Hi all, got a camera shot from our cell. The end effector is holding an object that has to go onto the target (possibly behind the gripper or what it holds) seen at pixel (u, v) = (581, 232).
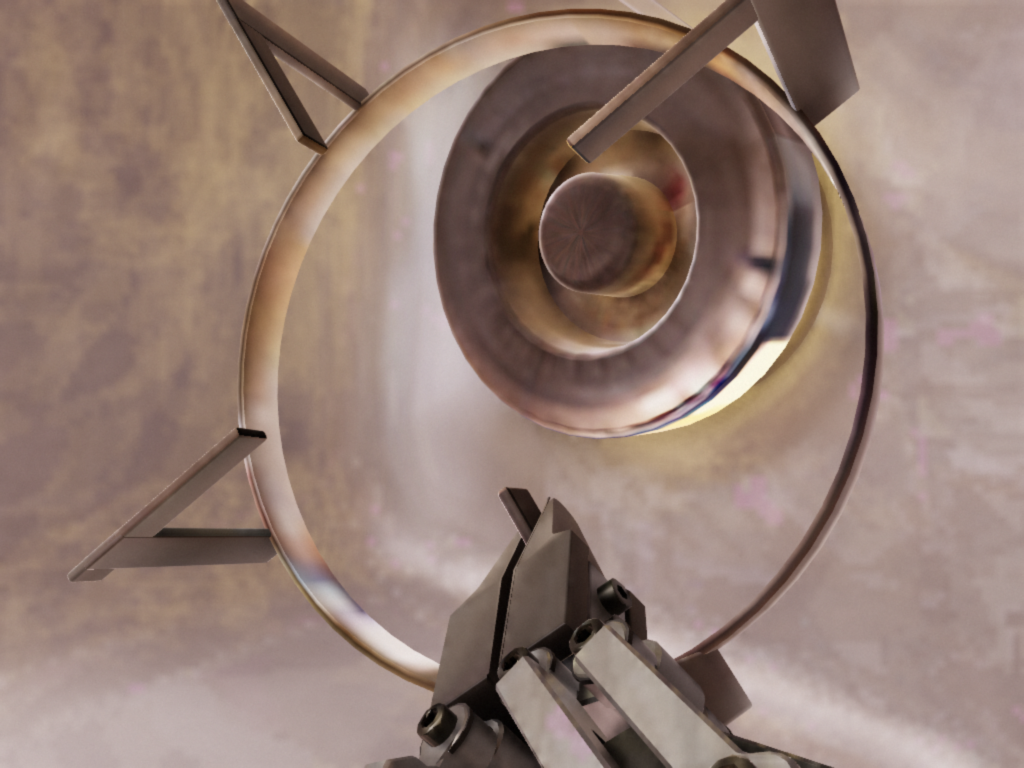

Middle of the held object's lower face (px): (528, 352)
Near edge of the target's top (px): (734, 230)
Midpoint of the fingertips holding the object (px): (546, 505)
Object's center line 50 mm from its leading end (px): (434, 315)
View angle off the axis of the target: 33°
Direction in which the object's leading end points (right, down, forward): [0.45, 0.14, 0.88]
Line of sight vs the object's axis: 28°
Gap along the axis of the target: 61.8 mm
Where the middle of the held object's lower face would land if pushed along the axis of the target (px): (638, 345)
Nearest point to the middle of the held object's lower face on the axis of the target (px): (465, 218)
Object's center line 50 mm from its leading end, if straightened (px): (403, 361)
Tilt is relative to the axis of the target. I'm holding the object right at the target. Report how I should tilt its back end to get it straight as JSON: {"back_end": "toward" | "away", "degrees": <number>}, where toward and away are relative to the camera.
{"back_end": "away", "degrees": 9}
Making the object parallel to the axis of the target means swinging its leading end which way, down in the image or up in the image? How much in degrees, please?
Up, 13°
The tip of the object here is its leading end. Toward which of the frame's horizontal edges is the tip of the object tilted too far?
Toward the bottom edge
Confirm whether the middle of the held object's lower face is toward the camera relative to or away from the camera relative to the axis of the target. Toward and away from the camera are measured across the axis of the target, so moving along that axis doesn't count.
Toward
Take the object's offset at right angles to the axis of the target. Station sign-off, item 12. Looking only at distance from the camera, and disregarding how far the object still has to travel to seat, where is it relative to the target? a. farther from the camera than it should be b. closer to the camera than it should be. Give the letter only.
b
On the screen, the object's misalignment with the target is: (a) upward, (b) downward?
(b) downward
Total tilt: 16°
